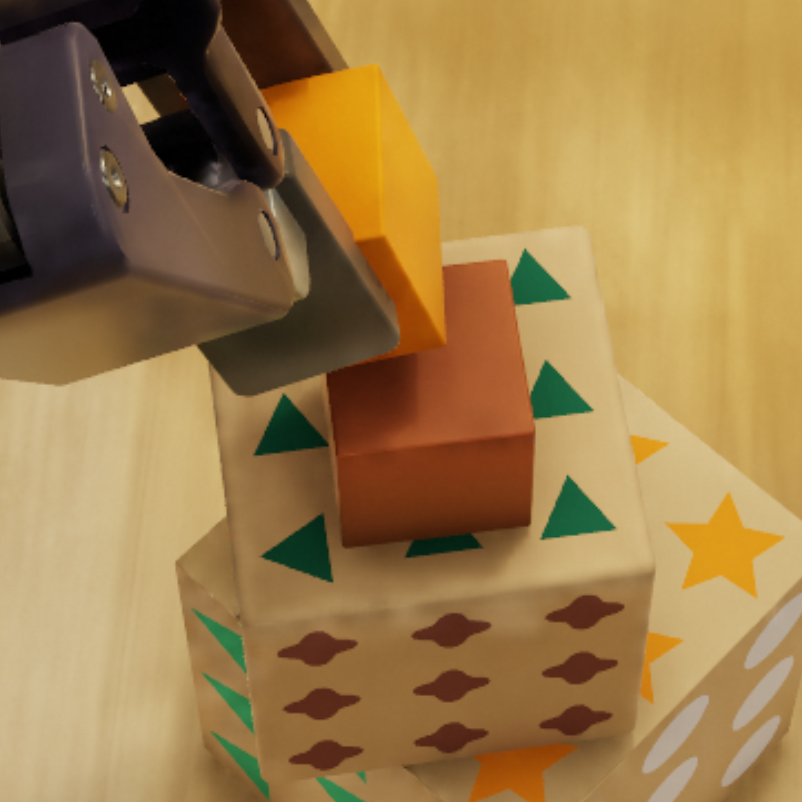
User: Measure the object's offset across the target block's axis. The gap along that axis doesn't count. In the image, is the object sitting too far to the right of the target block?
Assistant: No
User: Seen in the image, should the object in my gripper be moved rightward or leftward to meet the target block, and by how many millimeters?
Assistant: Rightward, 9.4 mm
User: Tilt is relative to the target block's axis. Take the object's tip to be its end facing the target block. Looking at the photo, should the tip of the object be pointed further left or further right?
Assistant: It should be pointed further left.
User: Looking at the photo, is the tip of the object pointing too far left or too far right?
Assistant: It's pointing too far right.
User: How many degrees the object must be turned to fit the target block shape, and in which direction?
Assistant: 5° counterclockwise
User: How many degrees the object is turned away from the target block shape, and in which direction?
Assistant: 5° clockwise
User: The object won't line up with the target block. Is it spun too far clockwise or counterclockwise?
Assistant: It's spun 5° too far clockwise.
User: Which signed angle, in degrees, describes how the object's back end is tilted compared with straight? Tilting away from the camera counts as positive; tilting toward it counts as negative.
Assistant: +3°
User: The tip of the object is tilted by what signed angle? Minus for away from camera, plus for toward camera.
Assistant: +3°
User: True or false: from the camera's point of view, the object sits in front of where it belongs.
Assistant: False
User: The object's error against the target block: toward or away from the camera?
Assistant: Away
